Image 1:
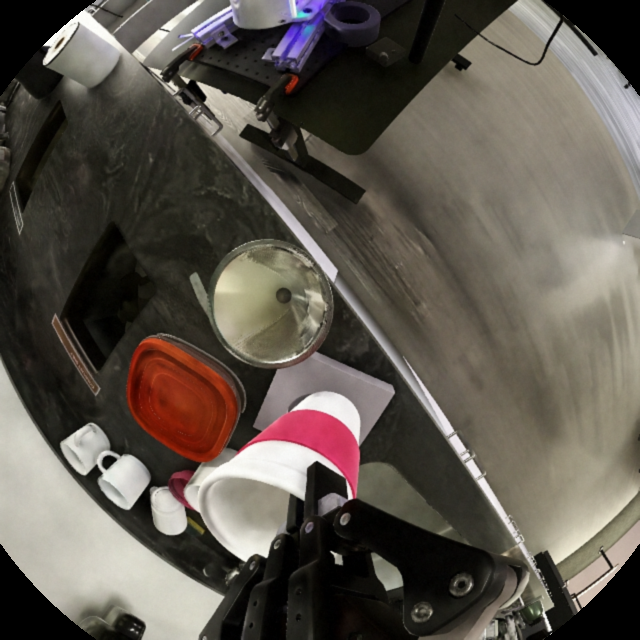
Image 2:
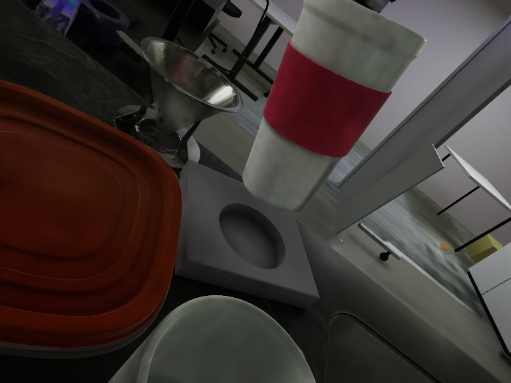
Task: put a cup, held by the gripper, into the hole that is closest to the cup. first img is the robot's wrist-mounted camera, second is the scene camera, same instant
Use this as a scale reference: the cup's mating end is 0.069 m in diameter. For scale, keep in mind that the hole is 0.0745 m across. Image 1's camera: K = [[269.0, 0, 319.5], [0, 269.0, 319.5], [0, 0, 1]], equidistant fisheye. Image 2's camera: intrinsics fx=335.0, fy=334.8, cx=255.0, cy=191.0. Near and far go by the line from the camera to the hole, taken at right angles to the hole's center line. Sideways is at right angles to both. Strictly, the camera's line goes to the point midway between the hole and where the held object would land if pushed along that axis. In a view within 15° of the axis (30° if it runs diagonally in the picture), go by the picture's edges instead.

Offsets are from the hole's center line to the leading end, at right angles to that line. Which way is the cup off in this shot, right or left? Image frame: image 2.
It's off to the left.
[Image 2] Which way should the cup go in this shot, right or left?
It should go right.
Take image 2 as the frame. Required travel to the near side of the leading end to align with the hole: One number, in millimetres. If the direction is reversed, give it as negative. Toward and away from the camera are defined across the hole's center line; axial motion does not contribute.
25
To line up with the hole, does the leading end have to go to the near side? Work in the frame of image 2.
yes
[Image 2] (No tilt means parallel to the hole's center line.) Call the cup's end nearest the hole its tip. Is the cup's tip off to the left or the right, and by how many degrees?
The right, 12°
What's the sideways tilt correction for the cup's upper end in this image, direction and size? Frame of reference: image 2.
Right, 12°
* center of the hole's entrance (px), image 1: (316, 420)
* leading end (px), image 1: (328, 421)
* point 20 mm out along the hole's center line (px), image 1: (315, 429)
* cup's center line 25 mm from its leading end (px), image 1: (322, 431)
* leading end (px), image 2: (275, 188)
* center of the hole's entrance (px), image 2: (253, 234)
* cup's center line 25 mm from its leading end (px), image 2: (286, 167)
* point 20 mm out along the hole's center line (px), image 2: (266, 220)
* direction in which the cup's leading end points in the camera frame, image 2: [-0.38, 0.77, 0.52]
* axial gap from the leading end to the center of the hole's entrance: 37 mm
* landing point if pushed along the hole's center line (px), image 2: (253, 213)
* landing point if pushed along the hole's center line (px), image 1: (329, 403)
